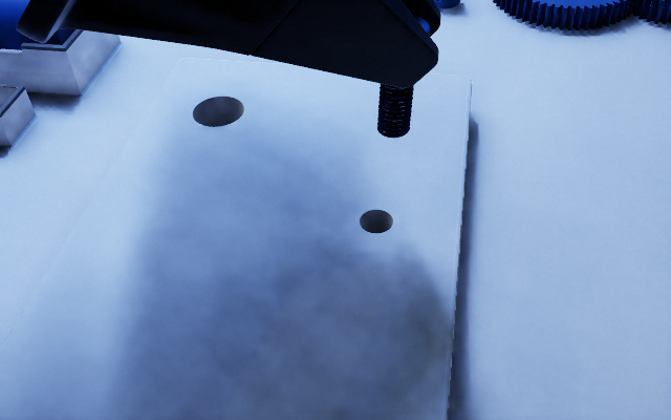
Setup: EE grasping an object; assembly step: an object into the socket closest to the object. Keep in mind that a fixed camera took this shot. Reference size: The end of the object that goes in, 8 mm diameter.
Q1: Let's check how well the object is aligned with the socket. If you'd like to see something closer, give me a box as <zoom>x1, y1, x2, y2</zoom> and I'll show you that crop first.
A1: <zoom>220, 20, 470, 270</zoom>
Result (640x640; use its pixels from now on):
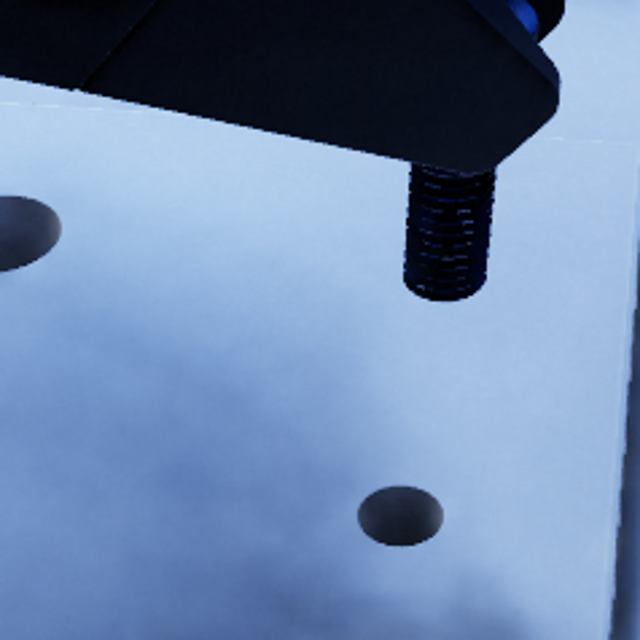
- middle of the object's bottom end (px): [444, 278]
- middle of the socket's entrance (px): [400, 515]
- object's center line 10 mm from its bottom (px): [451, 192]
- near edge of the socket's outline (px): [400, 545]
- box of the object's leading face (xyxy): [402, 254, 486, 304]
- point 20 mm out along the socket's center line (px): [400, 371]
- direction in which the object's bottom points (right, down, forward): [-0.01, 0.72, 0.69]
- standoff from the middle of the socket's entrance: 28 mm
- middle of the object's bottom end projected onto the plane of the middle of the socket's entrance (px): [439, 489]
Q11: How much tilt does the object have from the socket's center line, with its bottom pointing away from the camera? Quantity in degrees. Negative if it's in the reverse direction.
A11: 0
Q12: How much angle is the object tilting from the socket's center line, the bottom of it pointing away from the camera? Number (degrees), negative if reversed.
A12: 0
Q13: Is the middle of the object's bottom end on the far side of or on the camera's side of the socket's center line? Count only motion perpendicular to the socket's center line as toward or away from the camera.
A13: far side
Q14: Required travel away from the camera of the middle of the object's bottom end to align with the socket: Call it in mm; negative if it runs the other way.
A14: -4
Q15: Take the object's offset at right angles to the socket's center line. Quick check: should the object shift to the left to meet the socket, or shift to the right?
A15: It should shift to the left.
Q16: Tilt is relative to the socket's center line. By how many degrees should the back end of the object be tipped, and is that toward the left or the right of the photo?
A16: 3°, toward the left.
